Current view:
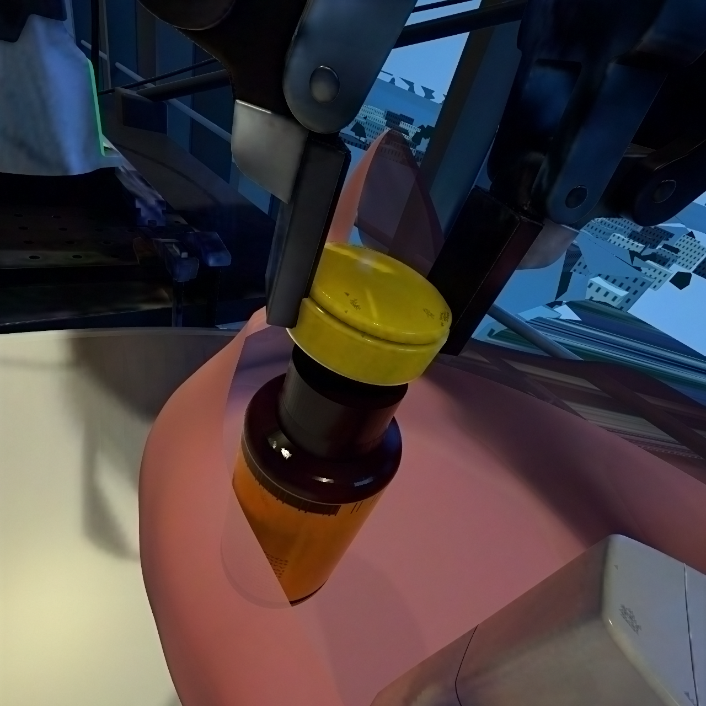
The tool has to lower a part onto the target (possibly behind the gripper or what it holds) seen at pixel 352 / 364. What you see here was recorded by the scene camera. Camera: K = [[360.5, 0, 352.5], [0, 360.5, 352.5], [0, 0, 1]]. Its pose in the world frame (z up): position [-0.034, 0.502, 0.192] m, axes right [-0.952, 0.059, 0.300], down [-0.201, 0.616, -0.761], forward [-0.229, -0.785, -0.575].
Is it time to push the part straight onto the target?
Not yet. Tilt the part's upper end 3.3° to the left, pivoting on its leading end. Shift the part 1.9 mm to the right and 4.8 mm toward the viewer. Then slide it straight on.
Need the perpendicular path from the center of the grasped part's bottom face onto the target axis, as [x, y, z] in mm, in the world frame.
[-0.4, 5.1, 0.0]
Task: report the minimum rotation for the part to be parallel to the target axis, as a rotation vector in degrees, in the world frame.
[1, 3, 0]
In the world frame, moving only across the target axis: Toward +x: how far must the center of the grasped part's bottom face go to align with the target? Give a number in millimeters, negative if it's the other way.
-0.4
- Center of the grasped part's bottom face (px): (358, 329)
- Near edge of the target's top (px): (337, 403)
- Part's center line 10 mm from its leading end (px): (372, 298)
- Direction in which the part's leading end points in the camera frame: [-0.35, 0.74, 0.57]
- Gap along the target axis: 7.6 mm
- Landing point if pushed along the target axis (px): (349, 351)
